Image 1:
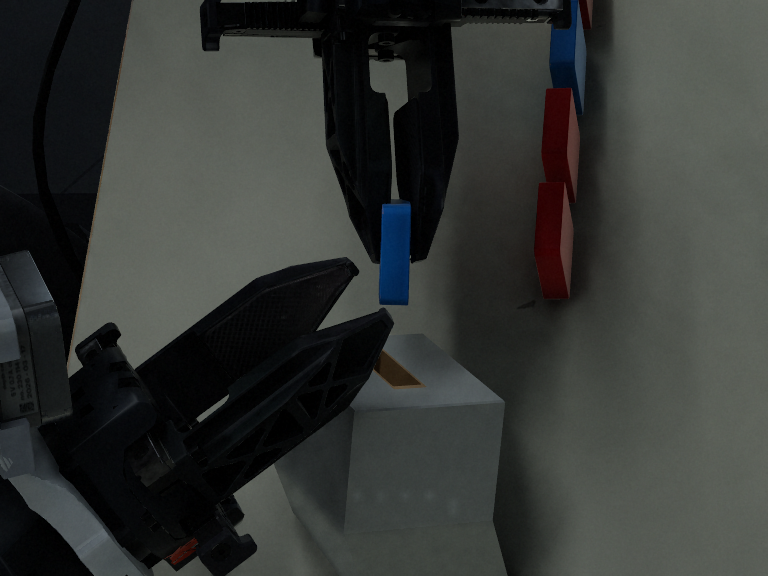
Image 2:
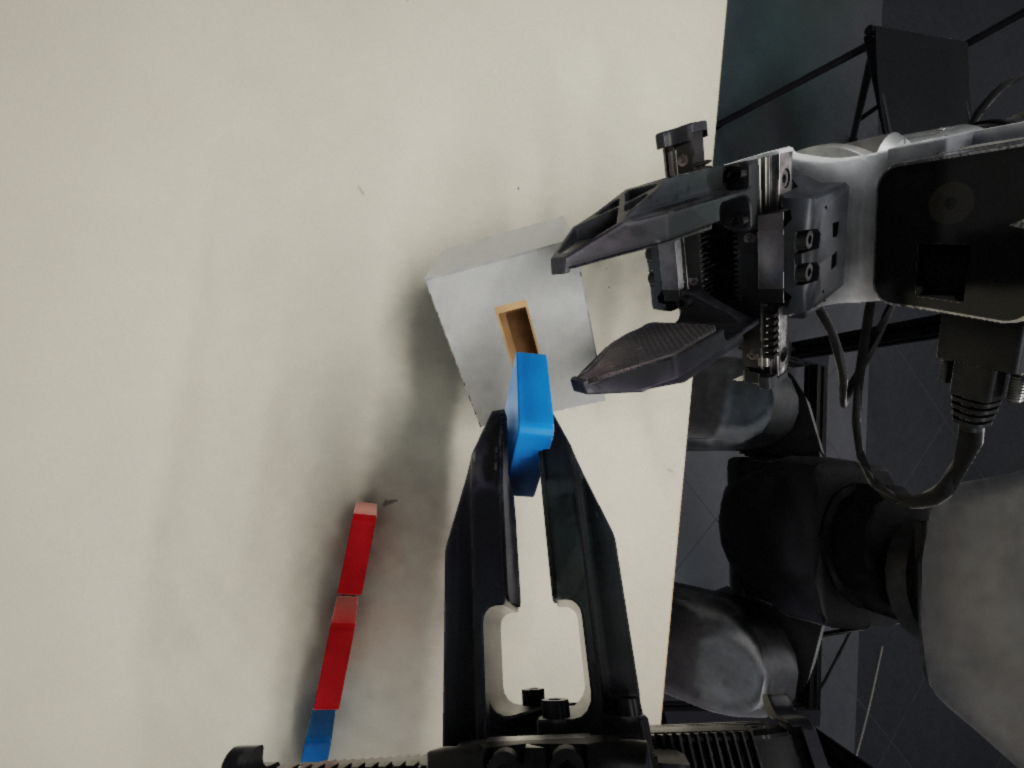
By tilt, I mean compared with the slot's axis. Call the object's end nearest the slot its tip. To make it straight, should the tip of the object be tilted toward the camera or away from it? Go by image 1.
The tip should be tilted 12° away from the camera.

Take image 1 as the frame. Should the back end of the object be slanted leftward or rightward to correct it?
It should be slanted rightward.

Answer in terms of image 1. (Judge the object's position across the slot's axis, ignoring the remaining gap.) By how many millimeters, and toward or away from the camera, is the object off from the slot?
2.3 mm away from the camera.

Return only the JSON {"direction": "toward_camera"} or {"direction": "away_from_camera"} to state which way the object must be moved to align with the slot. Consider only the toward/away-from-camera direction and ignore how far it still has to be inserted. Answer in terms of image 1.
{"direction": "toward_camera"}
